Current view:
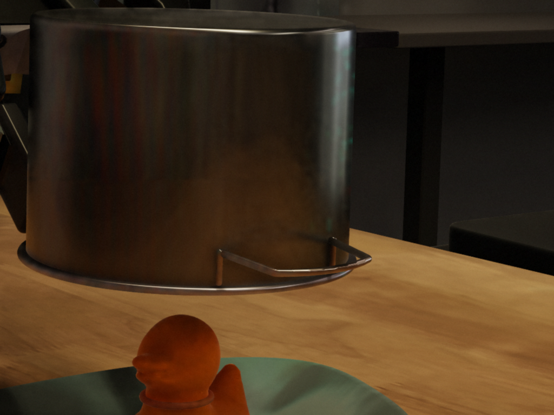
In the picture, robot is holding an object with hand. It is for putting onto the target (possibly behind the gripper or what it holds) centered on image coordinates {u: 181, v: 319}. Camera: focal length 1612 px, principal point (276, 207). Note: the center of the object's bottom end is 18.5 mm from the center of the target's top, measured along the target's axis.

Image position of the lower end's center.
(187, 257)
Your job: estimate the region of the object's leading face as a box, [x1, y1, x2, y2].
[18, 226, 356, 296]
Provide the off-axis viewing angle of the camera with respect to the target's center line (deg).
76.4 degrees
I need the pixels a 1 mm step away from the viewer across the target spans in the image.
0.8
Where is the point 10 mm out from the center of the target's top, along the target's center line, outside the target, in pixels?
(181, 285)
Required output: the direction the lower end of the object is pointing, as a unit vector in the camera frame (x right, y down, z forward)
[-0.04, 0.98, 0.17]
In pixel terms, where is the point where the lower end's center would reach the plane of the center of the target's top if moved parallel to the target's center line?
(186, 321)
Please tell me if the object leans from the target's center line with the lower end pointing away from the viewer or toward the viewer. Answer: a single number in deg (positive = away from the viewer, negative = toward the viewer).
0.3
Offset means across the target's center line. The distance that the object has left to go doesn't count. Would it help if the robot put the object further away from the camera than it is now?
Yes
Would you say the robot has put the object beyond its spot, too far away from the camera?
No
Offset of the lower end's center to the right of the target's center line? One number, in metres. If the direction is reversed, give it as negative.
0.0015
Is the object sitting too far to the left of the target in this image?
No
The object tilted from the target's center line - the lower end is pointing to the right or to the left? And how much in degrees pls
Left, 0.6 degrees
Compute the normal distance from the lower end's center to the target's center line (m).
0.0024 m
